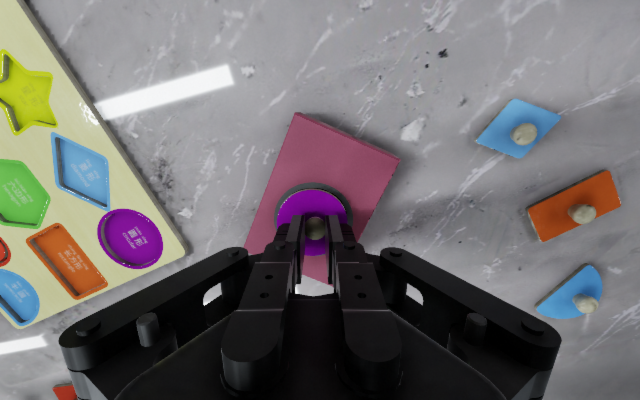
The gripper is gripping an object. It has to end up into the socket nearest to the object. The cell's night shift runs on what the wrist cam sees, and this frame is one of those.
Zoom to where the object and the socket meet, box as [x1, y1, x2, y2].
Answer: [230, 150, 370, 290]
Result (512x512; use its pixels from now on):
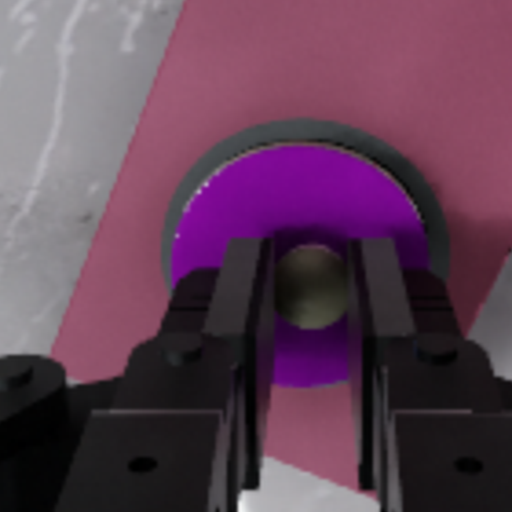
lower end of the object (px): x=300, y=263
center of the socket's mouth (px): x=304, y=258
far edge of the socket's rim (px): x=283, y=369
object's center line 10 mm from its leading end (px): x=299, y=286
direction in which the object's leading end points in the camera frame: [-0.01, -0.29, 0.96]
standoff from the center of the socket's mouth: 5.1 mm
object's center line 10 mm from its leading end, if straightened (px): x=296, y=287
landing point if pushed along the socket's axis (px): x=303, y=251
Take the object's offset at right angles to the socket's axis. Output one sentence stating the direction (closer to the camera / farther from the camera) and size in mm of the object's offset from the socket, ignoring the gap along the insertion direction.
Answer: The object is 1.2 mm closer to the camera.
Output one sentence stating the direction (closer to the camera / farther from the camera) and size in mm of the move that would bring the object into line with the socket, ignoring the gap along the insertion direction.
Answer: Move it 1.2 mm farther from the camera.
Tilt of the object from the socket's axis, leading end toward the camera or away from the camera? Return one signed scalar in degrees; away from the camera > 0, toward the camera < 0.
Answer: 1
